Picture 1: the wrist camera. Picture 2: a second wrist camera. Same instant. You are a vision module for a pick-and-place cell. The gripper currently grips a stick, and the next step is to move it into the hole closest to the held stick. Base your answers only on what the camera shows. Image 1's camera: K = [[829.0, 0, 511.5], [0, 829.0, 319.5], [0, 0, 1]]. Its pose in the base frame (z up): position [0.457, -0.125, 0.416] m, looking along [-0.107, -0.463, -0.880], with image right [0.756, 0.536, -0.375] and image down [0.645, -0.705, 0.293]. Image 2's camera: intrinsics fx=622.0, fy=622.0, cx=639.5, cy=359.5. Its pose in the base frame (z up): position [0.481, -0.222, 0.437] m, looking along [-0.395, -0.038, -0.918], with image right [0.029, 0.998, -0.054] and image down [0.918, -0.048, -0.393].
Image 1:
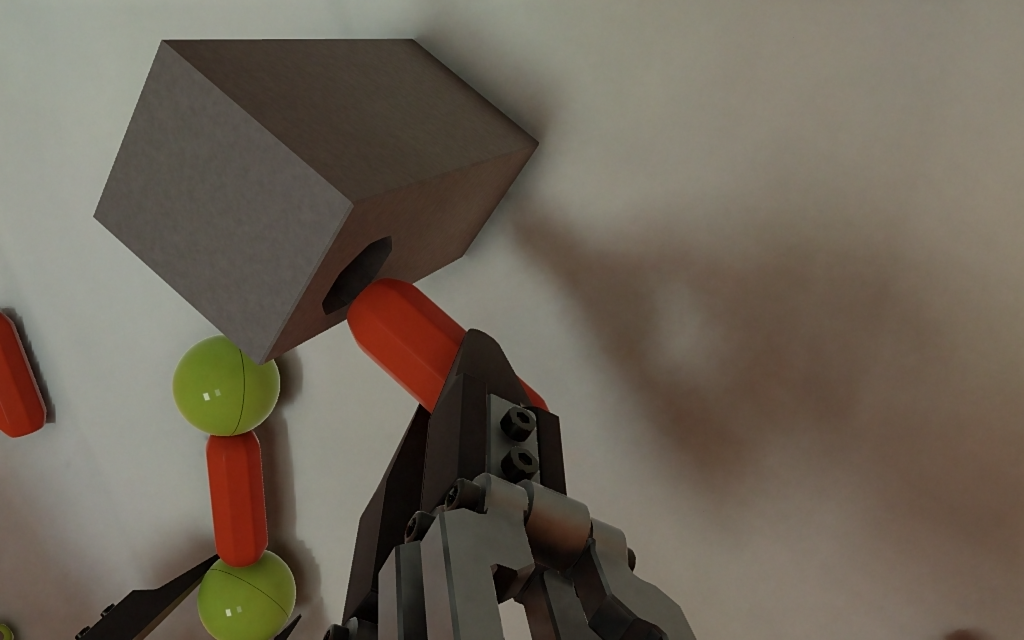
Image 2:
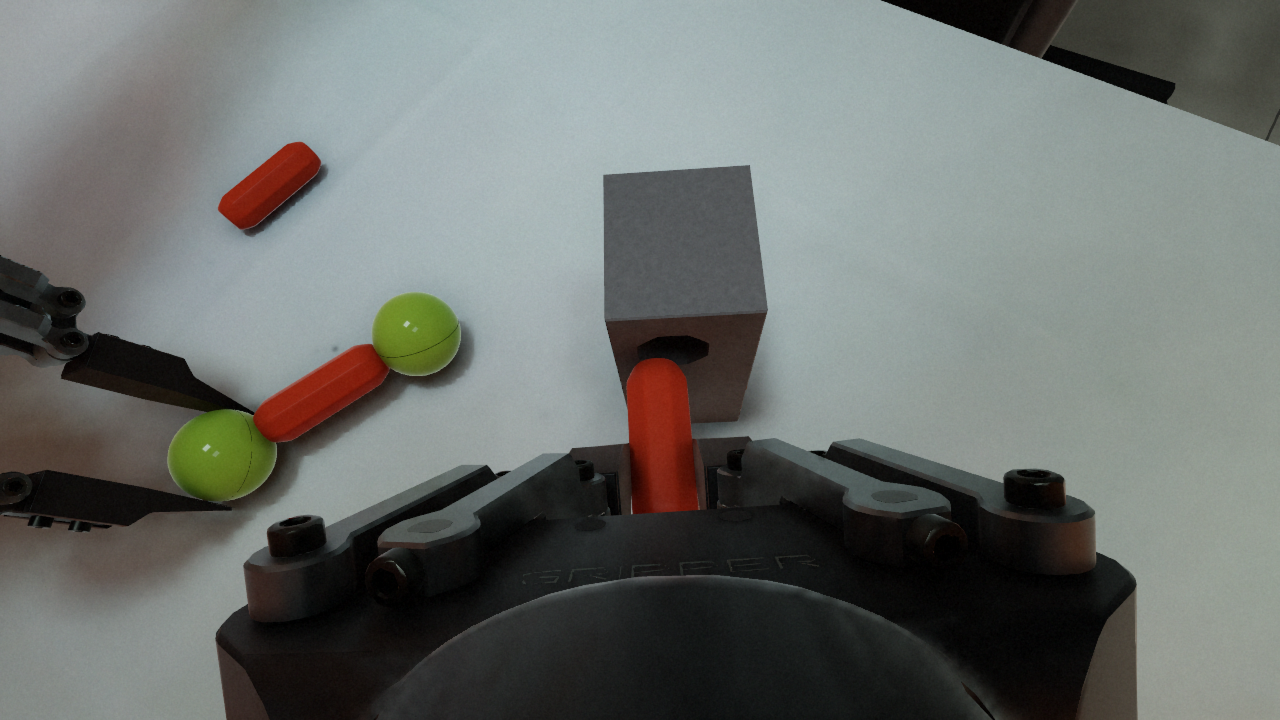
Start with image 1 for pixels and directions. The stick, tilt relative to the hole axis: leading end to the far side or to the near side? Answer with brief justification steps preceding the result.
If it were straight, the stick would be seen about 75° from end-on
It's seen about 72° from end-on
Its tail end leans 75 - 72 = 3° to the near side, so its leading end points to the far side
Final answer: far side
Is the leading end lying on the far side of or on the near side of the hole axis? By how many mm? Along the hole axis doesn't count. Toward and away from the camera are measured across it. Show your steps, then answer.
Image 1: leading end at (366, 298), hole at (358, 275)
Image 2: leading end at (655, 366), hole at (673, 351)
Let g be the gap along the axis, d the offset away from image 1's camera, and s the offset downward in image 1
s ≈ 2.7 mm
In image 1 it looks 4.7 mm out along the axis: 0.96 g + 0.28 d = 4.7
In image 2 it looks -5.5 mm across the axis (right is positive): -0.56 d - 0.83 s = -5.5
Solving: g = 3.2 mm, d = 5.8 mm
Final answer: 5.8 mm to the far side
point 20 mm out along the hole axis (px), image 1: (427, 335)
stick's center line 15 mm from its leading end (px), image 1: (414, 342)
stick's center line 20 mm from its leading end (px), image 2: (659, 429)
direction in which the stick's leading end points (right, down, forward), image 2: [-0.05, -0.89, 0.45]
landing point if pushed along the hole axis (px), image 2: (655, 356)
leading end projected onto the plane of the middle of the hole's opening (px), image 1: (355, 289)
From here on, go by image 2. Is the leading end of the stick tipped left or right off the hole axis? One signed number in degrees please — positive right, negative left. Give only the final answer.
-1
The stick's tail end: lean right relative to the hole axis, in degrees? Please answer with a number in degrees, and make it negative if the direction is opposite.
1
